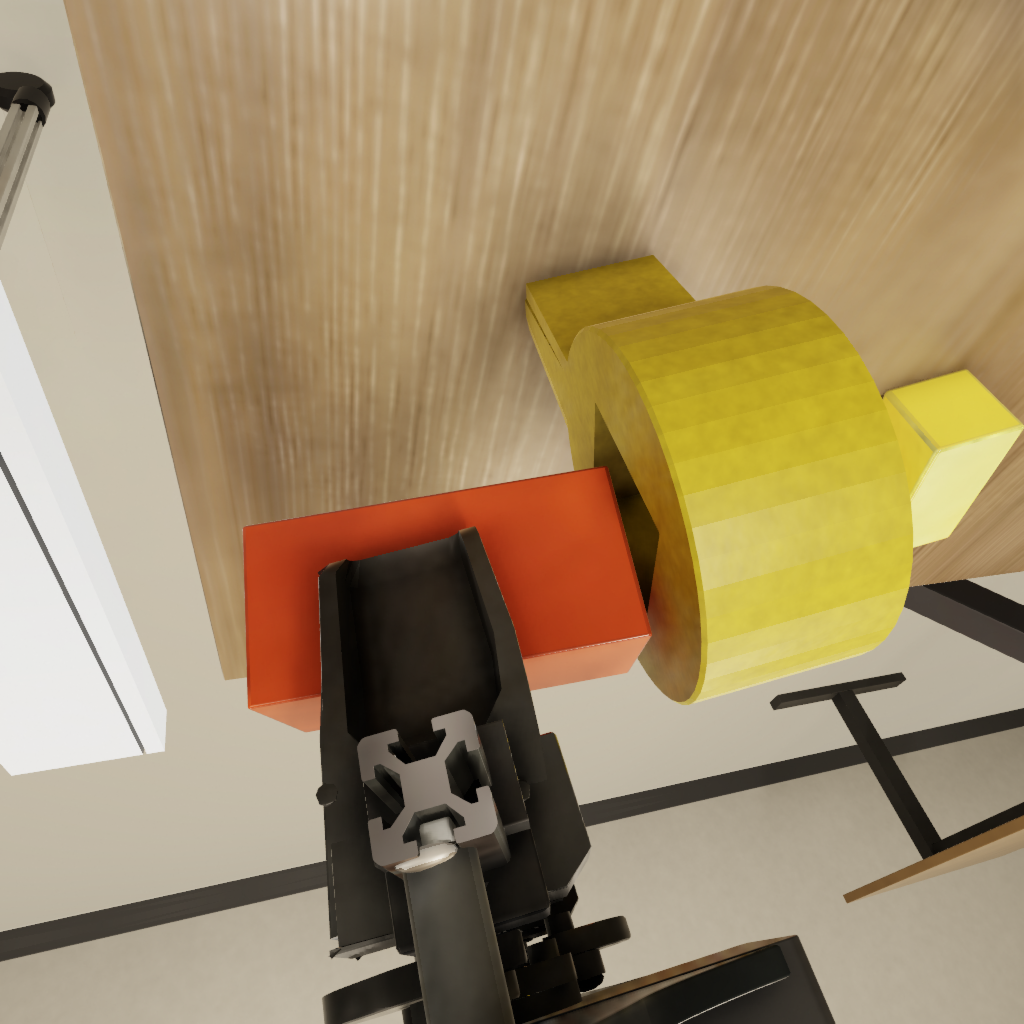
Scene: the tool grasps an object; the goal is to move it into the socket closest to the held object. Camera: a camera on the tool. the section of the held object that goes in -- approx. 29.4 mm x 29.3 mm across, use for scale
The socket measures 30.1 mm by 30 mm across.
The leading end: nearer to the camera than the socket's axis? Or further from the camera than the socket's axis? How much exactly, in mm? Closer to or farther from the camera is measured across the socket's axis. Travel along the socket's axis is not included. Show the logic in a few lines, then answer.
Leading end at (619, 574), socket at (620, 517)
Gap along the axis ≈ 3.5 mm
Pushed straight in, it lands at (638, 569)
Its miss has a component of 2.6 px nearer to the camera
Scale that way ≈ 1.36 px/mm
Offset = 2.6 / 1.36 = 1.9 mm
So: 1.9 mm nearer

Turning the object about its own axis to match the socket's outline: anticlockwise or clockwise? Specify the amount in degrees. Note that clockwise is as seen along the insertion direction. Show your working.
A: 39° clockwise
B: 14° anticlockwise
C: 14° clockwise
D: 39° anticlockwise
Across its leading end, its midline runs from (600, 500) to (640, 656)
Matched to the socket, that would run from (599, 510) to (642, 649)
So it's rolled about 14° clockwise
So: B

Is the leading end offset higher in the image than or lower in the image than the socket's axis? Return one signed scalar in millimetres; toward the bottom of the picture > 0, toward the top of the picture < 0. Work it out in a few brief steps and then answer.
Leading end at (619, 574), socket at (620, 517)
Gap along the axis ≈ 3.5 mm
Pushed straight in, it lands at (638, 569)
Its miss has a component of 55.0 px toward the bottom of the picture
Scale that way ≈ 5.65 px/mm
Offset = 55.0 / 5.65 = 9.7 mm
So: 9.7

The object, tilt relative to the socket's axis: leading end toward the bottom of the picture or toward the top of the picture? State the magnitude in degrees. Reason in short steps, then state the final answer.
Leading end at (619, 574)
50 mm back along its center line: (335, 625)
If it were straight, that would be at (337, 650)
The difference has a component of 24.6 px toward the top of the picture
At about 5.9 px/mm, that's 24.6 / 5.9 = 4.2 mm
Its tail end leans asin(4.2 / 50) = 5° that way, so its leading end points toward the bottom of the picture
So: 5° down

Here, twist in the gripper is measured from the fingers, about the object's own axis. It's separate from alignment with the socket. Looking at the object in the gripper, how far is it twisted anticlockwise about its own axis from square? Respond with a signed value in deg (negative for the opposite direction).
-9

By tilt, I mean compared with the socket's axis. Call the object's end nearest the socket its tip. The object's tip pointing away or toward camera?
toward

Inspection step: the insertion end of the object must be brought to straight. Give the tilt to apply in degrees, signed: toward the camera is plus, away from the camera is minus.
-2°

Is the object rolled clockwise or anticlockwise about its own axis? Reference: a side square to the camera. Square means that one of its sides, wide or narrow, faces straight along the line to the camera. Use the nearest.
anticlockwise
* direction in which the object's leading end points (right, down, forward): [0.98, -0.17, 0.05]
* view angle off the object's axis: 80°
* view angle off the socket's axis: 76°
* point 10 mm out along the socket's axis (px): (567, 531)
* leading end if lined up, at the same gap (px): (602, 522)
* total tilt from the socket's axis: 5°
